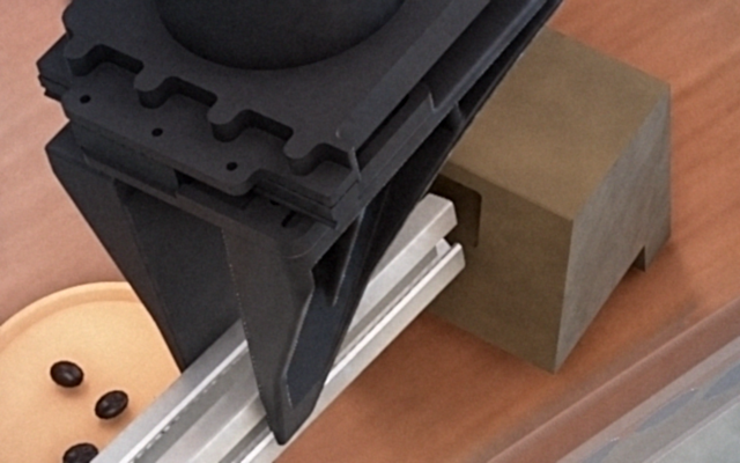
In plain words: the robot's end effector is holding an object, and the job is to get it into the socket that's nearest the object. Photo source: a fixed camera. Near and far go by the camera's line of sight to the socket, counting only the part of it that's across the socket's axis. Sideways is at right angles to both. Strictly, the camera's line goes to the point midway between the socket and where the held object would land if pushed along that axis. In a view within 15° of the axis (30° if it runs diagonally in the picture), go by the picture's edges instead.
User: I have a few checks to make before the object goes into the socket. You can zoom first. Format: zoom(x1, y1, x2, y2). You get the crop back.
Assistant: zoom(340, 140, 520, 320)
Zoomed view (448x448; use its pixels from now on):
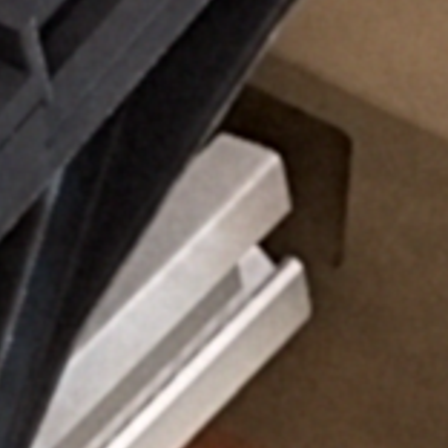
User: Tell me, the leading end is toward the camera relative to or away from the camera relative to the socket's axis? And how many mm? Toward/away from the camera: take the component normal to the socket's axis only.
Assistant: 0 mm
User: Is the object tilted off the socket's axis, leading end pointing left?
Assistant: No
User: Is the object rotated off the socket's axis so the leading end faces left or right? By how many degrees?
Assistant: Right, 7°
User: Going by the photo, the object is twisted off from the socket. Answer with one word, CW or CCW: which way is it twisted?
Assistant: CCW
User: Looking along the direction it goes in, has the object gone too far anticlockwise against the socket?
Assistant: Yes
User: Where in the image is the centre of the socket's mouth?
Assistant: (249, 155)
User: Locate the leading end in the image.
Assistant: (209, 206)
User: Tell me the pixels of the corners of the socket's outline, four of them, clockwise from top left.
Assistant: (155, 37), (353, 134), (342, 272), (149, 176)
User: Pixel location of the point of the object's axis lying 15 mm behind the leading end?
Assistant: (117, 298)
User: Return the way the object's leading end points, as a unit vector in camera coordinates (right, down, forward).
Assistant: [0.60, -0.59, 0.54]
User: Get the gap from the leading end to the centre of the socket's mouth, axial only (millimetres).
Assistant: 8 mm
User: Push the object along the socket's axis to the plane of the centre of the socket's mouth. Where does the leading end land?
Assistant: (248, 154)
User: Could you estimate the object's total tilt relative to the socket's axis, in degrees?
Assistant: 7°
